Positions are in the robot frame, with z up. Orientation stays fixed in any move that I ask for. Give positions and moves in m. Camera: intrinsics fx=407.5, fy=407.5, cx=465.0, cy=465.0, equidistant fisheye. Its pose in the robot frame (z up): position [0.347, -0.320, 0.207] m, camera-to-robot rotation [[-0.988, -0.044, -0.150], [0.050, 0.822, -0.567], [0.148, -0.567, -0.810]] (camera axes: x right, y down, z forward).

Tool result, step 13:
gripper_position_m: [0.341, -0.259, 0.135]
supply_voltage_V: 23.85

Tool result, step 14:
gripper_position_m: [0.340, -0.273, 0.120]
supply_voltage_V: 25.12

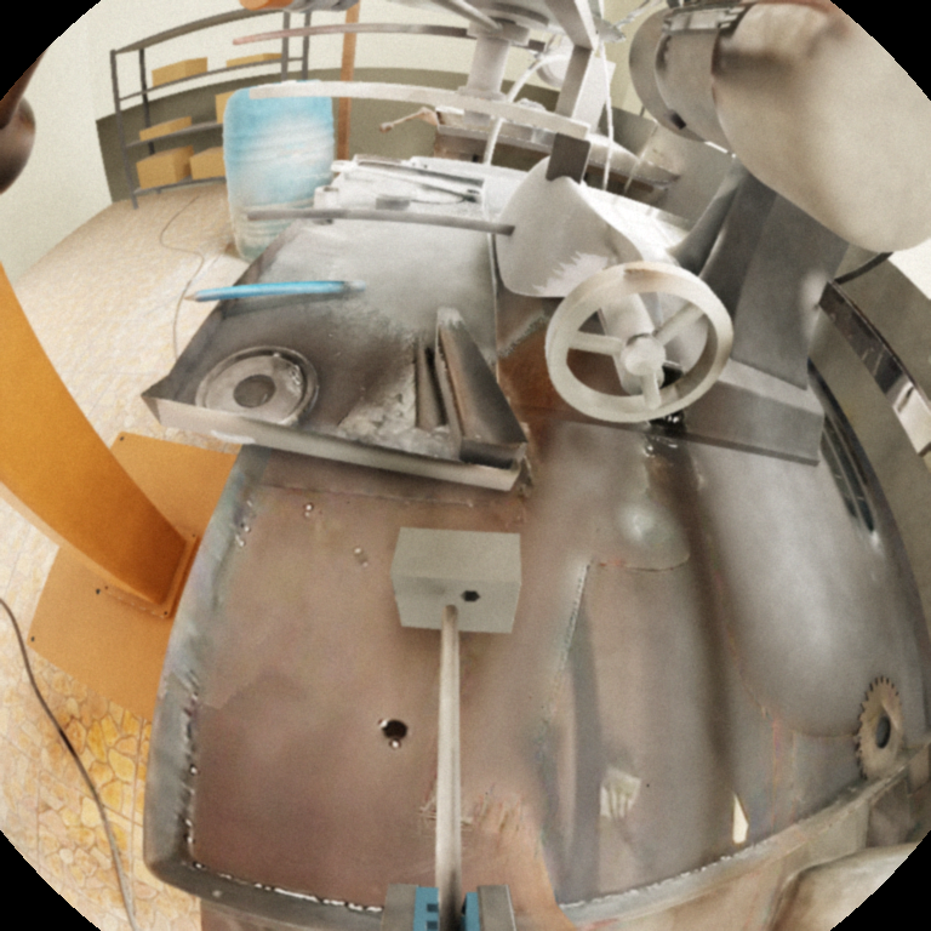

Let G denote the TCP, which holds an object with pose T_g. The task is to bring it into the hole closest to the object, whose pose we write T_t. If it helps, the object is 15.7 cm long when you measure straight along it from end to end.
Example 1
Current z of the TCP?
0.120
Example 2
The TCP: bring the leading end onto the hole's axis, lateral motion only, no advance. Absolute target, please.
[0.333, -0.271, 0.118]
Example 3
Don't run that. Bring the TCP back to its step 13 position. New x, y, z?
[0.341, -0.259, 0.135]
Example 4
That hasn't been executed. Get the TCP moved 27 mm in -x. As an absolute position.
[0.313, -0.273, 0.120]
